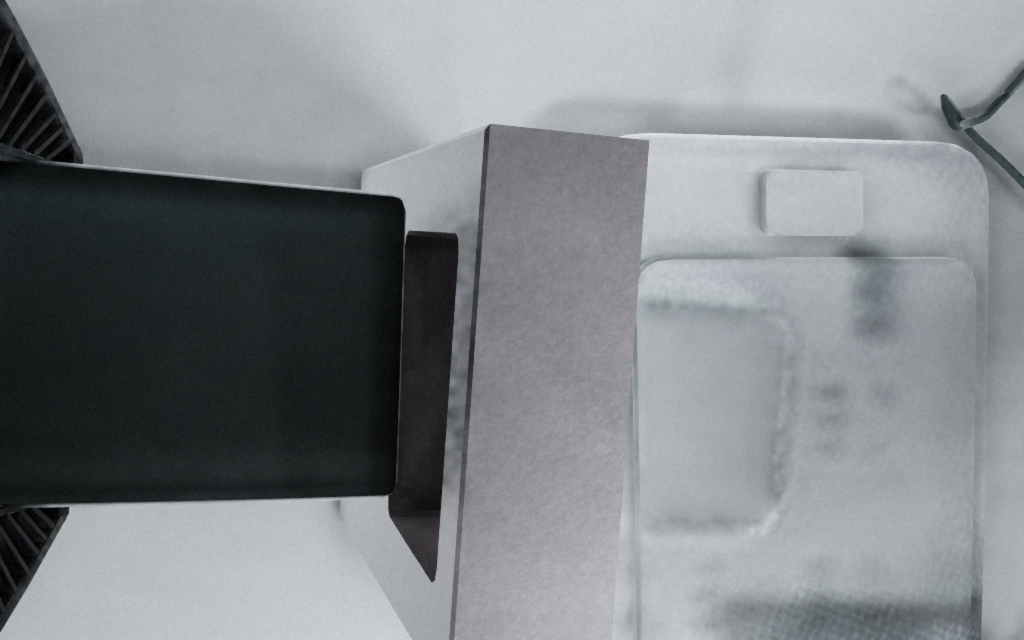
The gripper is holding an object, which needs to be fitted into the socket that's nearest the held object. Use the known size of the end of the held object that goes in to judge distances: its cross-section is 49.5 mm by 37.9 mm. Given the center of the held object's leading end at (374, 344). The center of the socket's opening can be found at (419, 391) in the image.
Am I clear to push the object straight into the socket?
No. Tilt the object's rear end 7 degrees away from the viewer, pivoting on its leading end. Twist it 6 degrees clockwise, as seen from its rear end. Move the object 8 mm toward the bottom of the picture and 6 mm toward the viewer. Then push it straight in.

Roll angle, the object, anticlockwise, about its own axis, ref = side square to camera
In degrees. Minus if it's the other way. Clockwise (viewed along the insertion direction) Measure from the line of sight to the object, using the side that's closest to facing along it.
1
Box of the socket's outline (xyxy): [386, 229, 460, 586]
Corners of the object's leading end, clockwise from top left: (349, 218), (411, 192), (403, 494), (342, 474)
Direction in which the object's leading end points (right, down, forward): [0.92, 0.04, 0.39]
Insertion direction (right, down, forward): [0.96, 0.06, 0.28]
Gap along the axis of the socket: 7 mm
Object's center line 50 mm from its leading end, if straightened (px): (66, 328)
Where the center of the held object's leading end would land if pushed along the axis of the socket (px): (414, 346)
